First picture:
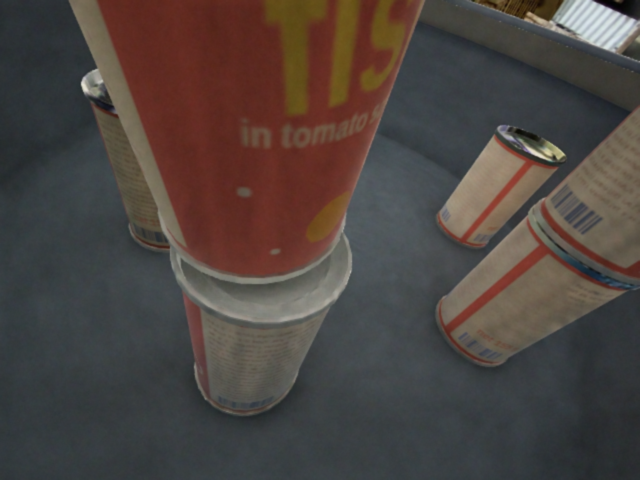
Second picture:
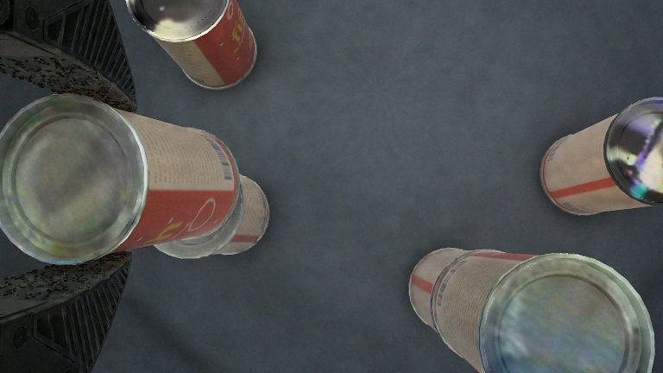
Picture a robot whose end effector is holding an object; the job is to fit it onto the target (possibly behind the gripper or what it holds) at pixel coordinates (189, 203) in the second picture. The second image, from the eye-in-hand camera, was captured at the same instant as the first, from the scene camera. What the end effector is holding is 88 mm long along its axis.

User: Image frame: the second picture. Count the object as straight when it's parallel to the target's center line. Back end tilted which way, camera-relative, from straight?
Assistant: Away from the camera.

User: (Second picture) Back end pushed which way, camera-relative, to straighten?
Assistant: Toward the camera.

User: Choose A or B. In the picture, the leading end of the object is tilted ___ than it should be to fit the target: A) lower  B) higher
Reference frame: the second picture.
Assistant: B

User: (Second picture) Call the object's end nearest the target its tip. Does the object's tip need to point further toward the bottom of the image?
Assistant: Yes

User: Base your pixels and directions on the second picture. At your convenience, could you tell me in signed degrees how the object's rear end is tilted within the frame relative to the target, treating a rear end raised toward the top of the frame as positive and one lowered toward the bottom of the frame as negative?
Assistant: -7.2°

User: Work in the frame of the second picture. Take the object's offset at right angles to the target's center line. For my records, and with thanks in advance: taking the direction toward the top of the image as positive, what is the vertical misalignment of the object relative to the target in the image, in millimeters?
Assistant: +8.3 mm

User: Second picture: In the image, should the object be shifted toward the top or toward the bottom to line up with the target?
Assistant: Toward the bottom
